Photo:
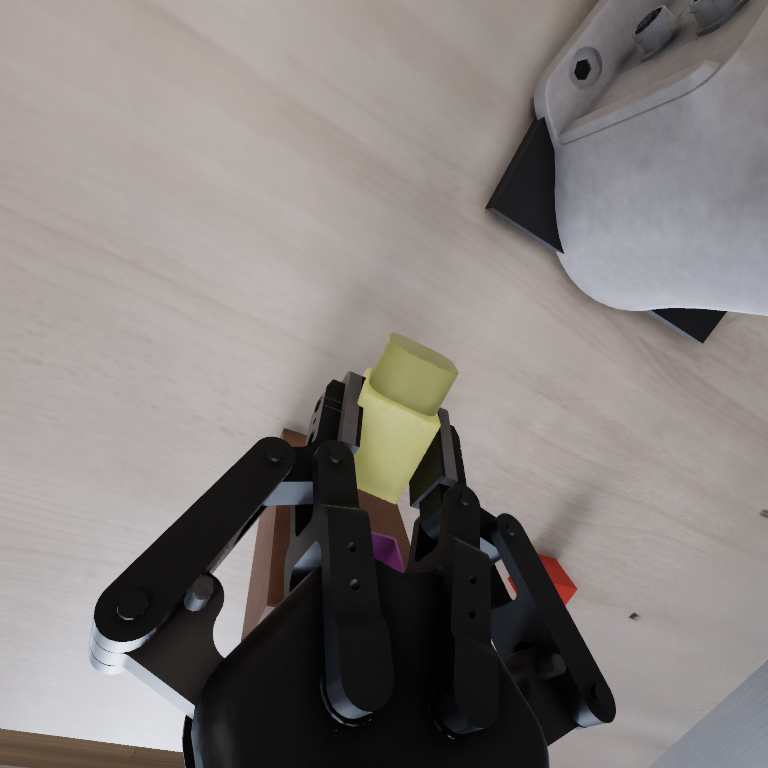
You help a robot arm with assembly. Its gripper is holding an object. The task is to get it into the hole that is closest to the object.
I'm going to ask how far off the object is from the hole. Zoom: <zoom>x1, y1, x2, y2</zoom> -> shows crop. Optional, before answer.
<zoom>130, 320, 470, 660</zoom>
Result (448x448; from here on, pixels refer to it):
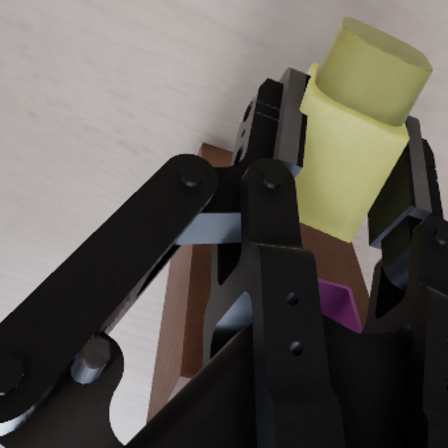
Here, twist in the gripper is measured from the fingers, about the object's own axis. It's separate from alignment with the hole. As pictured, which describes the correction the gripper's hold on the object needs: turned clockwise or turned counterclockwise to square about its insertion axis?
It needs to be turned counterclockwise.
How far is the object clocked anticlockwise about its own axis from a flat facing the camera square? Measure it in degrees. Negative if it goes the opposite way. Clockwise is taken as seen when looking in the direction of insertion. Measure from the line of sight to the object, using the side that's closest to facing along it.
10
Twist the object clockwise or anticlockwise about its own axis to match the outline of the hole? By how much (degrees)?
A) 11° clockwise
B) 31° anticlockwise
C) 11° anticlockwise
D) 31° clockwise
C
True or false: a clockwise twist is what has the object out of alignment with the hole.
True
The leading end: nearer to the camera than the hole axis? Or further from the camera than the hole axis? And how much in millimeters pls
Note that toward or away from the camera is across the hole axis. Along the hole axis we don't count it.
Nearer, 5.4 mm
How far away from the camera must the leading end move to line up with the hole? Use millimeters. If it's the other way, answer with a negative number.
5.4
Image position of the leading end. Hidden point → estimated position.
[305, 197]
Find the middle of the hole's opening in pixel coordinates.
[315, 311]
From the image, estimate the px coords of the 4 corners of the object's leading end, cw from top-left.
[266, 156], [349, 192], [351, 244], [253, 202]
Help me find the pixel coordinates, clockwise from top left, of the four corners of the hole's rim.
[268, 267], [347, 289], [367, 359], [275, 337]
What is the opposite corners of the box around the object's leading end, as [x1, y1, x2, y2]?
[253, 156, 351, 244]
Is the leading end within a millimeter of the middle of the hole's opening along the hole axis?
No
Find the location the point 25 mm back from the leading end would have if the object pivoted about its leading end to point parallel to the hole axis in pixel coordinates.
[340, 129]
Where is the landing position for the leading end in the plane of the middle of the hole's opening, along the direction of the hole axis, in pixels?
[258, 288]
